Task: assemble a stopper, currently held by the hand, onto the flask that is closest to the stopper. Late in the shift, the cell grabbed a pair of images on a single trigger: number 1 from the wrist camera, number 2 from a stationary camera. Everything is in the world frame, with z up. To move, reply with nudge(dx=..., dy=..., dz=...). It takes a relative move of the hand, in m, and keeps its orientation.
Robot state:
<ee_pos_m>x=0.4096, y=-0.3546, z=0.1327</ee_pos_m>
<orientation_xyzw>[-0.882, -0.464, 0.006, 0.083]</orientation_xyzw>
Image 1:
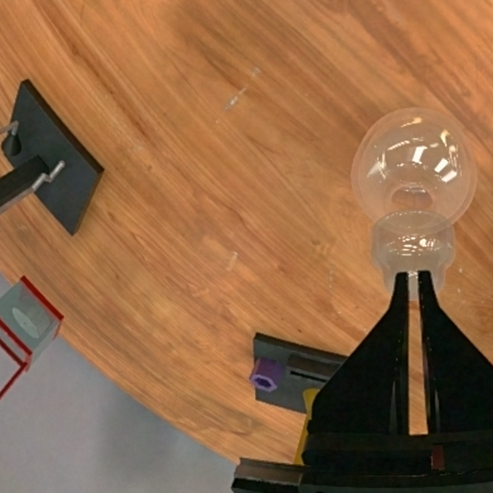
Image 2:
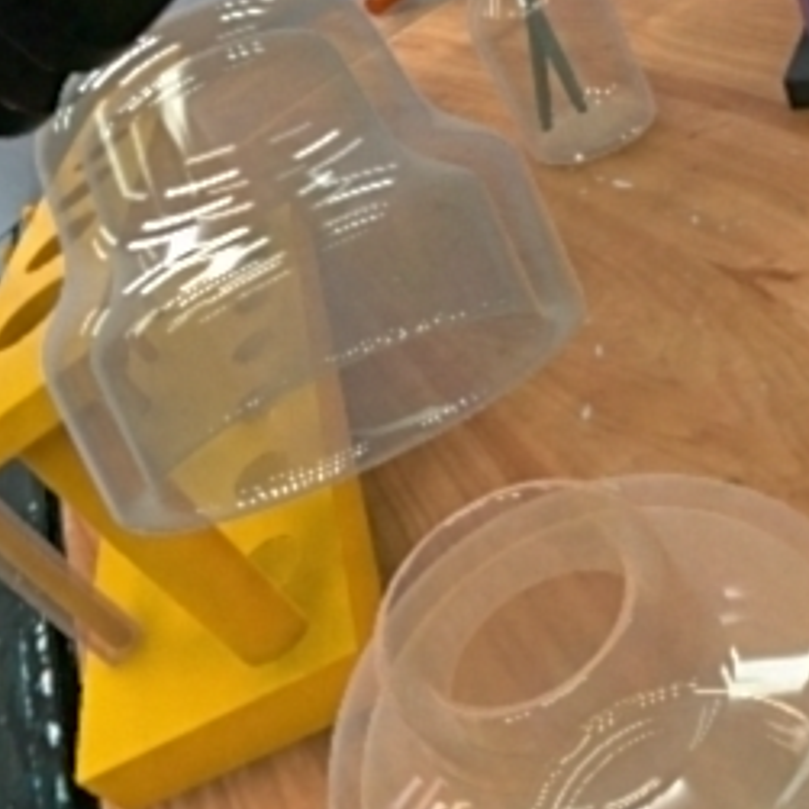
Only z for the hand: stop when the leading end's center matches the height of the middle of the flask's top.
nudge(dx=0.0000, dy=0.0000, dz=-0.0264)
